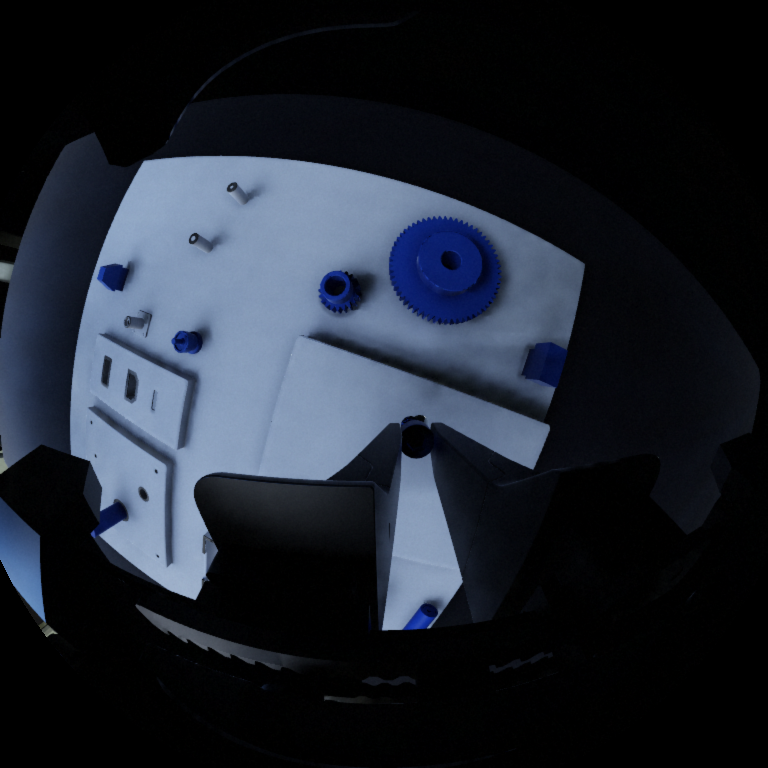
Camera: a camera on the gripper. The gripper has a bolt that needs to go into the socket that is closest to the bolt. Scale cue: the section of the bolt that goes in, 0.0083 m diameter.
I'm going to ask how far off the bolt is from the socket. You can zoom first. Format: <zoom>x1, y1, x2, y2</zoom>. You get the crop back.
<zoom>350, 350, 450, 450</zoom>
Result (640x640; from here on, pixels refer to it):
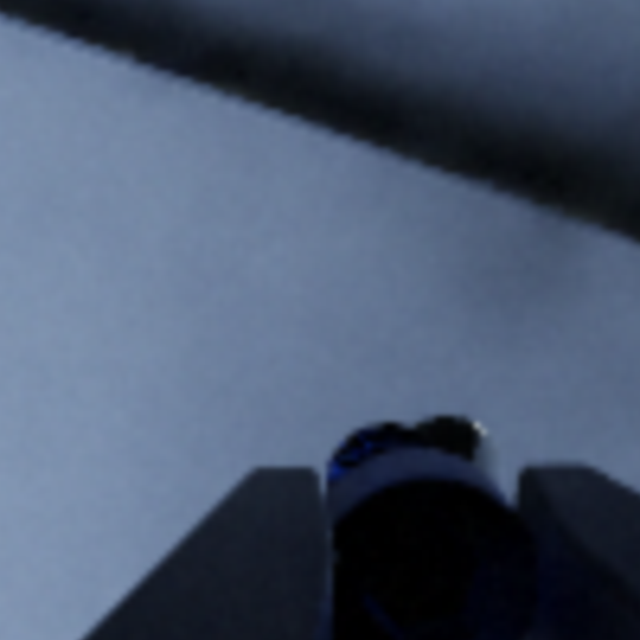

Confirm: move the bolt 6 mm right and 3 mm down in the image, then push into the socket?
Yes. It's already straight, so go ahead.

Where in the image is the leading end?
(384, 478)

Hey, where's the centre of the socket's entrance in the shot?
(445, 472)

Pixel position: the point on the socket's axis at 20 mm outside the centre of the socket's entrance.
(476, 532)

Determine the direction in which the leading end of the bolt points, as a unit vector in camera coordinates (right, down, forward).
[0.00, -0.08, 1.00]

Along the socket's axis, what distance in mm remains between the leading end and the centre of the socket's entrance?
Unclear when looking along the axis: probably 8 to 24 mm. A side view would settle it.

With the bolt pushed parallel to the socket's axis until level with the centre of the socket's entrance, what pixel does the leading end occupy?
(366, 431)

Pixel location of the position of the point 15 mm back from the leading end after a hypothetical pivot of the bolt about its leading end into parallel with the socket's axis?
(402, 529)

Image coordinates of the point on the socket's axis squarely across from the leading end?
(472, 524)
